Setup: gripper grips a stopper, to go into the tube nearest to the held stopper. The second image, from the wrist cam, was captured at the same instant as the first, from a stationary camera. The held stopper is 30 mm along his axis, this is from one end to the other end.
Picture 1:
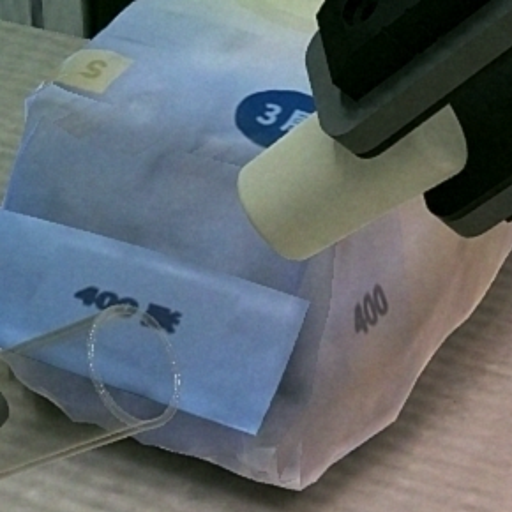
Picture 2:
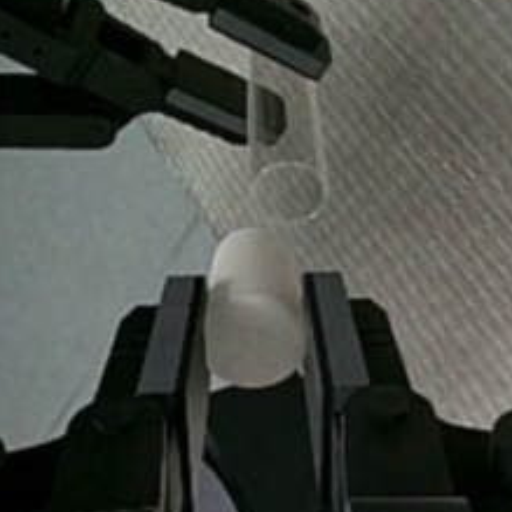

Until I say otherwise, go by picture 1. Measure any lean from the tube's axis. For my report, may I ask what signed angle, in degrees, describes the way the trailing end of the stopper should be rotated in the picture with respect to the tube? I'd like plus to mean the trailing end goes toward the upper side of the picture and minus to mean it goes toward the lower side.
-11°
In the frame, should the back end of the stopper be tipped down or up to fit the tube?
down
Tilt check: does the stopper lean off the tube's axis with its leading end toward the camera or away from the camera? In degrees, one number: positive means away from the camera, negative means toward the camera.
-9
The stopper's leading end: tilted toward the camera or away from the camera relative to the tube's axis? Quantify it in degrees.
toward, 9°
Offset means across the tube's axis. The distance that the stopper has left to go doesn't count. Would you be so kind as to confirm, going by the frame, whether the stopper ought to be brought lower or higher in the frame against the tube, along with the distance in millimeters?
Lower, 14.0 mm
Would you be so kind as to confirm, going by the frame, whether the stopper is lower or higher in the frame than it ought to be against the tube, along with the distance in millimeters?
Higher, 14.0 mm
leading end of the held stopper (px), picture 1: (271, 215)
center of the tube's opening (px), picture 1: (138, 365)
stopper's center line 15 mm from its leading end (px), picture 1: (348, 164)
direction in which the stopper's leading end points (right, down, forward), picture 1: [-0.81, 0.46, 0.37]
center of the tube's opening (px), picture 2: (289, 195)
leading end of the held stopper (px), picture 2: (253, 260)
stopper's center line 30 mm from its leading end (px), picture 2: (253, 345)
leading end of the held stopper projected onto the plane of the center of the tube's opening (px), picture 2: (252, 161)
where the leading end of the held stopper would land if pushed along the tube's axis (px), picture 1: (104, 282)
